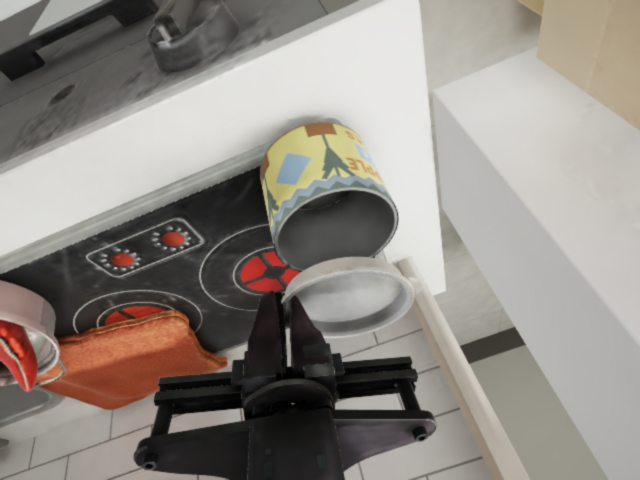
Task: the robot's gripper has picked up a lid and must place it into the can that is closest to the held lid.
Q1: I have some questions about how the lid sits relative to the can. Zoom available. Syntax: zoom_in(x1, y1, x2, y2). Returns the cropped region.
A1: zoom_in(240, 160, 450, 370)
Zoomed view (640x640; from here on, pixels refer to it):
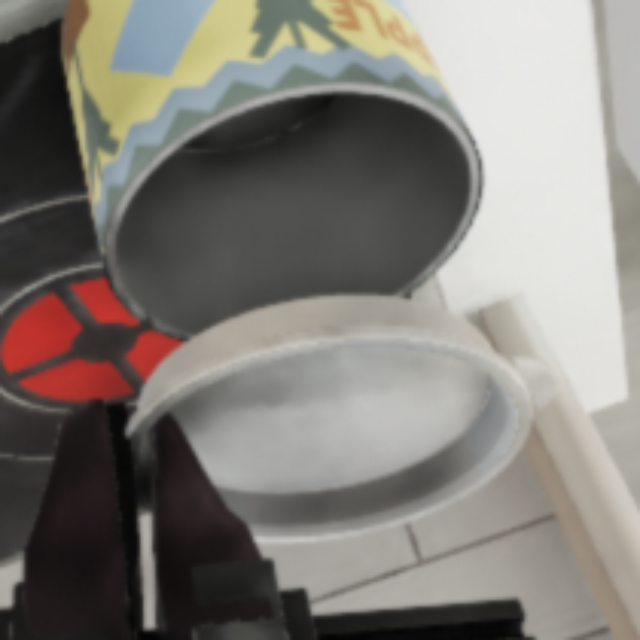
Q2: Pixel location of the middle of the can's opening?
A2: (296, 231)
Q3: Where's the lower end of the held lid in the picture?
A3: (317, 400)
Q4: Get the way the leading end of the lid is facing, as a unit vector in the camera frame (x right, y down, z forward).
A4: [-0.11, -0.78, 0.62]
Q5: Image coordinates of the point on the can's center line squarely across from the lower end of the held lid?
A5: (332, 335)
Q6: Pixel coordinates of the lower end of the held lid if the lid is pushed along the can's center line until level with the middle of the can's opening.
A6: (285, 298)
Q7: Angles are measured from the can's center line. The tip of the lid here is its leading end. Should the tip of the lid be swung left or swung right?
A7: It should be swung left.
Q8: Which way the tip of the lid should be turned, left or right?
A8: It should be turned to the left.
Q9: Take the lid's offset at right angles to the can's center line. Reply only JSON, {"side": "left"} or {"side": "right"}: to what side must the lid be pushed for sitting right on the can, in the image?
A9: {"side": "right"}
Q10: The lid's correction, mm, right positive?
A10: 5.2 mm
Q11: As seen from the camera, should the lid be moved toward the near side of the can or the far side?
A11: near
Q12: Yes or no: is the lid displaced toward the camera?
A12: No
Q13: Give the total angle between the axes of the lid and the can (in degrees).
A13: 7°
